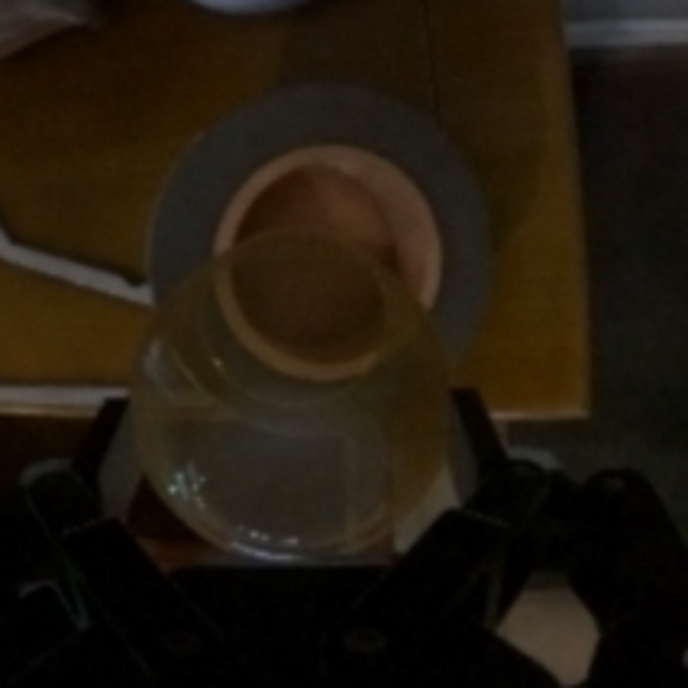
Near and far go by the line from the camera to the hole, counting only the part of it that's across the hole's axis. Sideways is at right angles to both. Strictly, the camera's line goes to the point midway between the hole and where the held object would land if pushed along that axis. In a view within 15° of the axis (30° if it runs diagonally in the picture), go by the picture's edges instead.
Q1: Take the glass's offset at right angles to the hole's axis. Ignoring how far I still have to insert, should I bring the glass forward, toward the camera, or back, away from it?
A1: I should bring it back.

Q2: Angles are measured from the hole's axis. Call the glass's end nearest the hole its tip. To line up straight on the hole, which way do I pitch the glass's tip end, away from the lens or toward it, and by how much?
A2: Toward the lens, 7°

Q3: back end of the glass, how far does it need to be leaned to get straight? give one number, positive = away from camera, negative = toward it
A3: +7°

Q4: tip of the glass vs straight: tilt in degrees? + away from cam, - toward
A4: +7°

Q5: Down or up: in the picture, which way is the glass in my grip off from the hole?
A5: down

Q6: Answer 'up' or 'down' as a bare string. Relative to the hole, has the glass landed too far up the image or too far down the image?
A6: down

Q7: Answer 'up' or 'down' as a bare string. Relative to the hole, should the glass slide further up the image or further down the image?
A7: up

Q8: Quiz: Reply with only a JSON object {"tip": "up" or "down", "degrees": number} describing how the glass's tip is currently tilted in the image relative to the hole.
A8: {"tip": "up", "degrees": 15}
